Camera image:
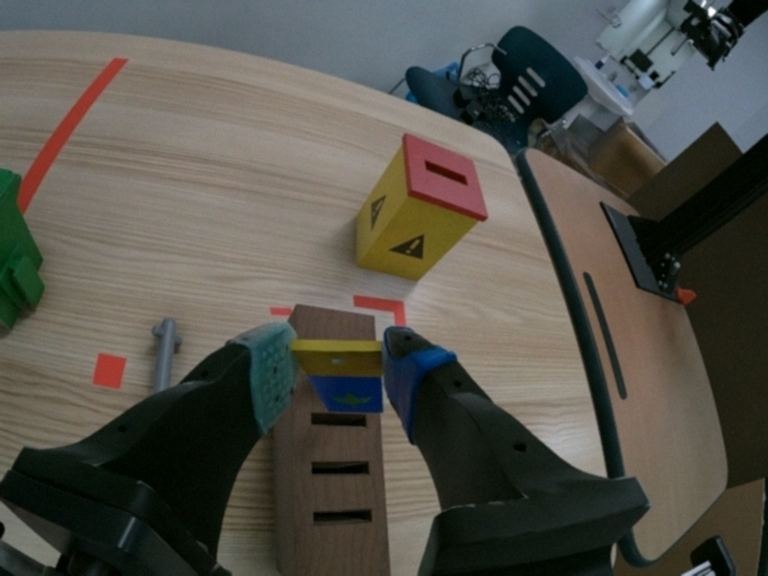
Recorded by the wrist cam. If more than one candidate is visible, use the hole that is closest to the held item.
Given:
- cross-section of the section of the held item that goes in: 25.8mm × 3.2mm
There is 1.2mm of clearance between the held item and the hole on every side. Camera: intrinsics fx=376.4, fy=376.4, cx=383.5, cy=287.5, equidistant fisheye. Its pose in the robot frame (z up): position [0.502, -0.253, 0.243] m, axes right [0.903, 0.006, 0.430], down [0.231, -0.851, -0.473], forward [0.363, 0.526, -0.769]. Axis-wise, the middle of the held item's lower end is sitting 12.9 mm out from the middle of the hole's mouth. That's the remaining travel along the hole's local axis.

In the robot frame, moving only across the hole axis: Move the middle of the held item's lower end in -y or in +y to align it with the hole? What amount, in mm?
-y, 4 mm
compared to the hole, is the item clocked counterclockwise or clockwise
clockwise
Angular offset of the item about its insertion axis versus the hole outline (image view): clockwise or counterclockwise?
clockwise
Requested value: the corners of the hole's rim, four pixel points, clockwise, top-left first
[310, 412], [365, 415], [366, 427], [310, 425]
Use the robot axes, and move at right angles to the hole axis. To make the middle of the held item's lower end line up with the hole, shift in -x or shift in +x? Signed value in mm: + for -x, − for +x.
4
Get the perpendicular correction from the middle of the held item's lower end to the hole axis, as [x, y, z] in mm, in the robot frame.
[-3.8, -3.5, 0.0]
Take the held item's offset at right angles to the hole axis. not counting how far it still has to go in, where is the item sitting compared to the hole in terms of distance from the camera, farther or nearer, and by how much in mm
farther, 5 mm
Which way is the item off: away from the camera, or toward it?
away
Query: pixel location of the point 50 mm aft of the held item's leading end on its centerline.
[344, 375]
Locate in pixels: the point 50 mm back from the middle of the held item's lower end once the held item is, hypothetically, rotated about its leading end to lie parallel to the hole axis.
[407, 380]
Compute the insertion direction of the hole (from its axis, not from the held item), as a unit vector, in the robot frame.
[0.00, 0.00, -1.00]
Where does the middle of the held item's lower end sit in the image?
[355, 409]
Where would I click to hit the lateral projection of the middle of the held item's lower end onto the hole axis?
[347, 415]
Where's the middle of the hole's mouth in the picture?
[338, 420]
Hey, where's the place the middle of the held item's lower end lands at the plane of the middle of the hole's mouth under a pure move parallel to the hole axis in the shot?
[346, 414]
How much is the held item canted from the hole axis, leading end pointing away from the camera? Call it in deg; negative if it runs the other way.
22
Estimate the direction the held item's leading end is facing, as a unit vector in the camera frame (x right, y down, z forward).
[0.01, 0.53, 0.85]
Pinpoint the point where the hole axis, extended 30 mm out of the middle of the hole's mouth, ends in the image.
[362, 408]
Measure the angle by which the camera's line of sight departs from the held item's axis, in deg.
14°
